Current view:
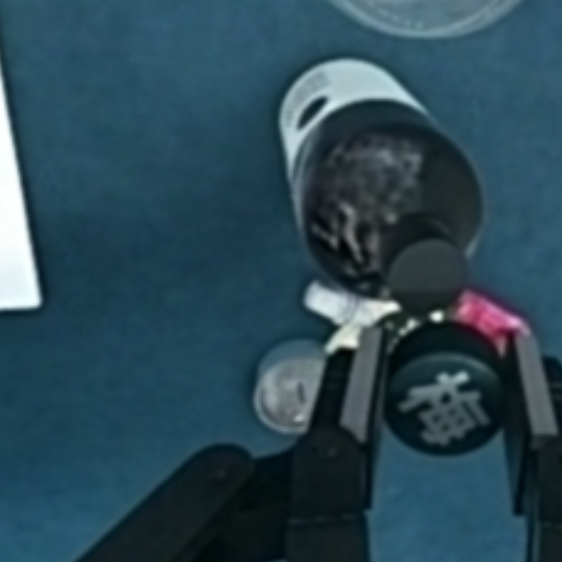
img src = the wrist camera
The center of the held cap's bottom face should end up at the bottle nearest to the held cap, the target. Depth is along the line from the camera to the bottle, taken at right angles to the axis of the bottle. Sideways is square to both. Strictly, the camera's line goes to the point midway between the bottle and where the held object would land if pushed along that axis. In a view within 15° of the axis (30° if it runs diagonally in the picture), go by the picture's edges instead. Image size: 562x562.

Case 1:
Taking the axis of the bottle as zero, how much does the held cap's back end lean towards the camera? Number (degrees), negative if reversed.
6
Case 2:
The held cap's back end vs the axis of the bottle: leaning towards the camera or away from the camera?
Towards
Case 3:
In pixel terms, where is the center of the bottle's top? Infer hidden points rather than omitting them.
(428, 278)
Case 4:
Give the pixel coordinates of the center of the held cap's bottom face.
(444, 370)
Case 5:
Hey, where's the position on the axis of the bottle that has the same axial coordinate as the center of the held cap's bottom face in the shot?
(456, 330)
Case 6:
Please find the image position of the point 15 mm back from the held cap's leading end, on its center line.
(445, 408)
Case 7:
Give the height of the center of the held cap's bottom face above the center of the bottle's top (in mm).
28 mm
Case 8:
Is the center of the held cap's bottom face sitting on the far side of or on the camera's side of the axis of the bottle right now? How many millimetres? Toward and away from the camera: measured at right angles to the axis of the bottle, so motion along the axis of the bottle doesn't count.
Far side, 9 mm
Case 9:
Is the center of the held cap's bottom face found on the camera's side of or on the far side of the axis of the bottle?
Far side
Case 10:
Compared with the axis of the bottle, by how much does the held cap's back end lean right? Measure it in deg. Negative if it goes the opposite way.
-14
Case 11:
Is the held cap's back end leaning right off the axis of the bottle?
No
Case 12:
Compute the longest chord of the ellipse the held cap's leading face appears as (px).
118 px
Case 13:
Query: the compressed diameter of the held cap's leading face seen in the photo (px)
99 px
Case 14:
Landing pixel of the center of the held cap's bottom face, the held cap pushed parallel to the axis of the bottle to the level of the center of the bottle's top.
(419, 314)
